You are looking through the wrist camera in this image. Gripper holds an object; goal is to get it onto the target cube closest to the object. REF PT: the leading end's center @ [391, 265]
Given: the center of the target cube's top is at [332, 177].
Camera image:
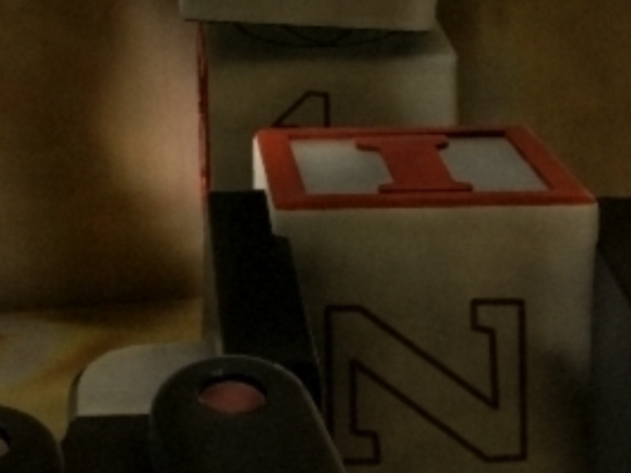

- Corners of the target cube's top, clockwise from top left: [202, 62], [461, 54], [458, 288], [207, 296]
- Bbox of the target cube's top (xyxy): [202, 54, 461, 296]
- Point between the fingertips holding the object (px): [412, 290]
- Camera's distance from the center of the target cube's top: 21.4 cm
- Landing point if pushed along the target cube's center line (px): [366, 181]
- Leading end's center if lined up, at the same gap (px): [353, 260]
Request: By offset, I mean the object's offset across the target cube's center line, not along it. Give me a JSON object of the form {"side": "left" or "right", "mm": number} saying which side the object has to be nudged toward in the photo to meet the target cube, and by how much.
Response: {"side": "left", "mm": 3.7}
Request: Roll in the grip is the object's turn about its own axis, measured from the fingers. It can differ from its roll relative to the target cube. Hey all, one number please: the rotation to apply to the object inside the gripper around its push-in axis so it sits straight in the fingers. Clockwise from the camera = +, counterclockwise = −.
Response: 1.5°
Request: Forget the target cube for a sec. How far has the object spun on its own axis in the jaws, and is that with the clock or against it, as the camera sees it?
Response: 1.5 degrees against the clock
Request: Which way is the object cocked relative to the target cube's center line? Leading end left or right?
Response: Left
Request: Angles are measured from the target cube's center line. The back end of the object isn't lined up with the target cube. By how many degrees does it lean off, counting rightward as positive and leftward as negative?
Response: +2.5°
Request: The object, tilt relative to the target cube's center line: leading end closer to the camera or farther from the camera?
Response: Farther
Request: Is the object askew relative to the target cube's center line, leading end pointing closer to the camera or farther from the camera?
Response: Farther
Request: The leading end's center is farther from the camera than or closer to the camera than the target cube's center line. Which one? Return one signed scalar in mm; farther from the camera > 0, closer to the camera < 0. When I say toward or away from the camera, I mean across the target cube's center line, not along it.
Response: +1.6
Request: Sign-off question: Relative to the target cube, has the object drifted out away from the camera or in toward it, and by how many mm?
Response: Out away from the camera, 1.6 mm
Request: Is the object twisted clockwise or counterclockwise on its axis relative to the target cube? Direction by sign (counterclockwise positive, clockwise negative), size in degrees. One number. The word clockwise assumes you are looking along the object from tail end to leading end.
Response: -1.0
